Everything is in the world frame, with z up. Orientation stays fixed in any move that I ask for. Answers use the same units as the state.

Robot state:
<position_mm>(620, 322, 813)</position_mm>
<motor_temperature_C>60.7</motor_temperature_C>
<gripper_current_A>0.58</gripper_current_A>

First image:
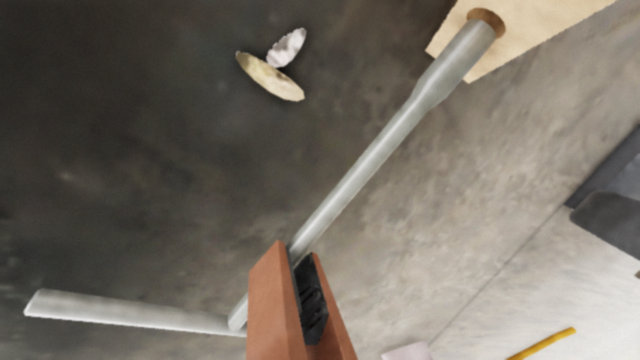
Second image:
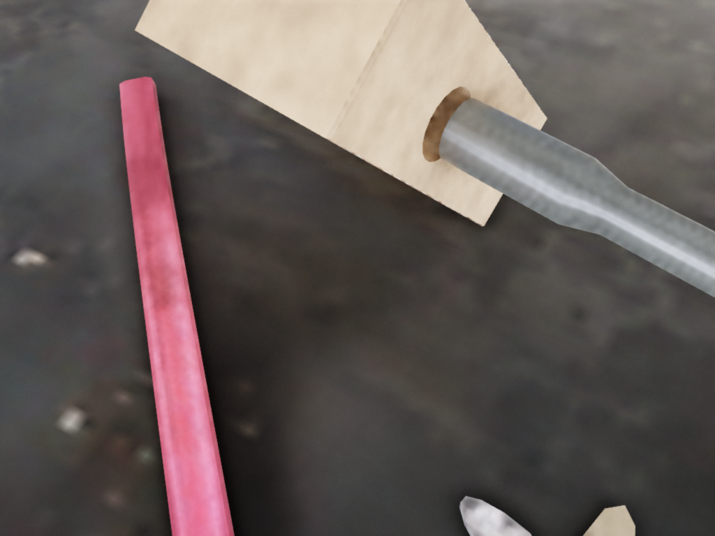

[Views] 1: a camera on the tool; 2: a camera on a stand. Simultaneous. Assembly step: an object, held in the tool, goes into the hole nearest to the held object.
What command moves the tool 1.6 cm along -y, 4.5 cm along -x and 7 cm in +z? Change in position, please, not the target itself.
(-45, -16, 70)
